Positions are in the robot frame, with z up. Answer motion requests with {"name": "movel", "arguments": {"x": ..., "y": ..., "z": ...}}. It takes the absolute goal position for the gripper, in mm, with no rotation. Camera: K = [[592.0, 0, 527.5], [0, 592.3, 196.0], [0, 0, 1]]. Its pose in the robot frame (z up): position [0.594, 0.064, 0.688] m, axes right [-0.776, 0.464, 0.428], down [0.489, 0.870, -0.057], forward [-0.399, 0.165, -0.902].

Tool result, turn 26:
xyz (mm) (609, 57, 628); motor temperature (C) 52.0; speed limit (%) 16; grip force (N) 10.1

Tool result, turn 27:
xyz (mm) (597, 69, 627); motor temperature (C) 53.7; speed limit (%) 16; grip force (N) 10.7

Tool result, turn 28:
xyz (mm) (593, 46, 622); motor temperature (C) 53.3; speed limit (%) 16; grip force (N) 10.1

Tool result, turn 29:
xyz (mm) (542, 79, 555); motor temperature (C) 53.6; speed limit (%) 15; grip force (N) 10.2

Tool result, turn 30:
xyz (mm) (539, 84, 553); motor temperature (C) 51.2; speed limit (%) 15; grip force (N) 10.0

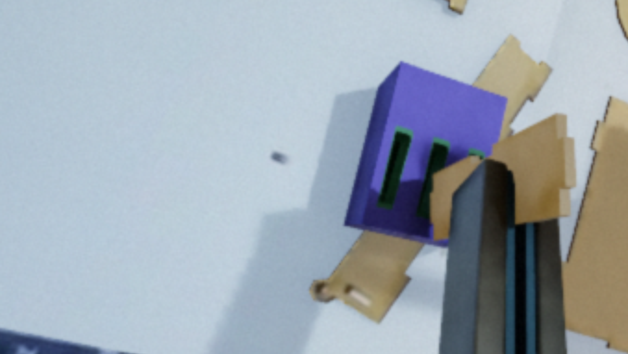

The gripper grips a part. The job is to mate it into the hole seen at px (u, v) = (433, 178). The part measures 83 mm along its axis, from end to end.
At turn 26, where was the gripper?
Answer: (609, 57, 628)
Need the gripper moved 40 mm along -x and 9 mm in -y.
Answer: {"name": "movel", "arguments": {"x": 499, "y": 75, "z": 553}}
